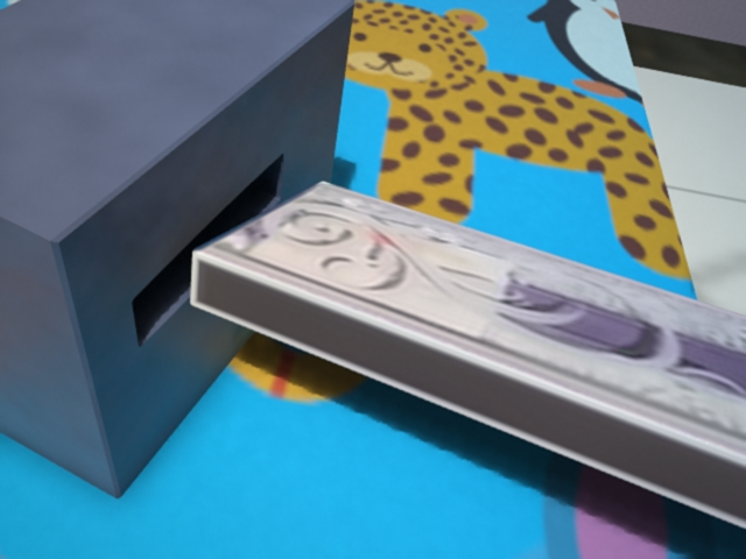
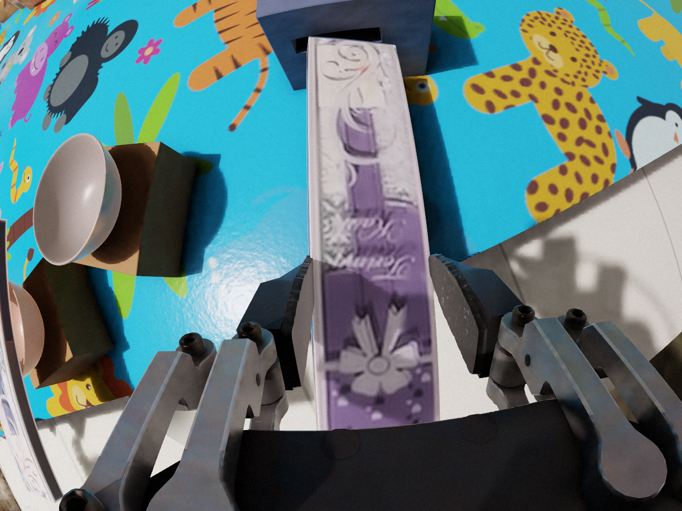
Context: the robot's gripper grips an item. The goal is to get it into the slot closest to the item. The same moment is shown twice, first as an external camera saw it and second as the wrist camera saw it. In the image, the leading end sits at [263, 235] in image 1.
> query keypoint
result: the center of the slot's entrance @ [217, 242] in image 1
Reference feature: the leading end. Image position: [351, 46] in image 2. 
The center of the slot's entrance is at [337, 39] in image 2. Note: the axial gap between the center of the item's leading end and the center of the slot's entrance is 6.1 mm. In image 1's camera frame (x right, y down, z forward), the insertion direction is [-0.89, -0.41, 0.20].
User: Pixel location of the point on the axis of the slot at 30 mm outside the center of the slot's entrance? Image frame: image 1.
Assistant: [349, 303]

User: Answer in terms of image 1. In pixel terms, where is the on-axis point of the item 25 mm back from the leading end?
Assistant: [371, 273]

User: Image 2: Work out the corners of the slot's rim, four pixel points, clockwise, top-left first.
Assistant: [290, 39], [381, 26], [382, 42], [296, 54]

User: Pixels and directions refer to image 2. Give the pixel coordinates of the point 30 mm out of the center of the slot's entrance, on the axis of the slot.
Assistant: [341, 80]

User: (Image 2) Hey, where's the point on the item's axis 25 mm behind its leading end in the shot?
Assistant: [354, 76]

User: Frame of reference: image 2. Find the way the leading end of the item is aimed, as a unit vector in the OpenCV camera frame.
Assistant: [-0.05, -0.98, 0.22]

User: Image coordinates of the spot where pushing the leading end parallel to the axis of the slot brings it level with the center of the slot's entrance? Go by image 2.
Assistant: [350, 38]

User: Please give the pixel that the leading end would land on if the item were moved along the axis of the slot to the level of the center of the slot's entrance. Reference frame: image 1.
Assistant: [238, 223]

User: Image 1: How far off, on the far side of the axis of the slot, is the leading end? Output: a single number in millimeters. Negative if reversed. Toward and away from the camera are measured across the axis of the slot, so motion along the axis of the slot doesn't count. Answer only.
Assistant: 5.4

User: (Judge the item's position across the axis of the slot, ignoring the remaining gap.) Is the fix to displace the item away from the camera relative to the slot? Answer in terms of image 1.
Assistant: No

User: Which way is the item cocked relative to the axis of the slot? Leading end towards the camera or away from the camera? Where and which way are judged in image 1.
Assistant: away

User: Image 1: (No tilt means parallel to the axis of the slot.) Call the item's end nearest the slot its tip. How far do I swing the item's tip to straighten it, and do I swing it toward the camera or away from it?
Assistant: 6.1°, toward the camera

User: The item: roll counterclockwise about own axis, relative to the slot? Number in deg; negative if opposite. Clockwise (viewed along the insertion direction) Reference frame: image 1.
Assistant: -17.7

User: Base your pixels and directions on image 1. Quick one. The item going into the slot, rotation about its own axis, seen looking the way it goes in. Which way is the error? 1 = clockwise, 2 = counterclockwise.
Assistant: 1

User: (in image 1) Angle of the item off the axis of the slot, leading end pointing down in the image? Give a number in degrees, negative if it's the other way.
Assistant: 4.4

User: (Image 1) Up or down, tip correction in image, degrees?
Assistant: Up 4.4°

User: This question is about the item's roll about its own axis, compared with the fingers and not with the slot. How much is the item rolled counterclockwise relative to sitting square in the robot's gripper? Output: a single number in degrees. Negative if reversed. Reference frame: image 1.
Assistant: -12.7

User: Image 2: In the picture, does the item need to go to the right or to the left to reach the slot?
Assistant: It needs to go to the left.

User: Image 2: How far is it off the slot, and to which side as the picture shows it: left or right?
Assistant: 7.5 mm to the right
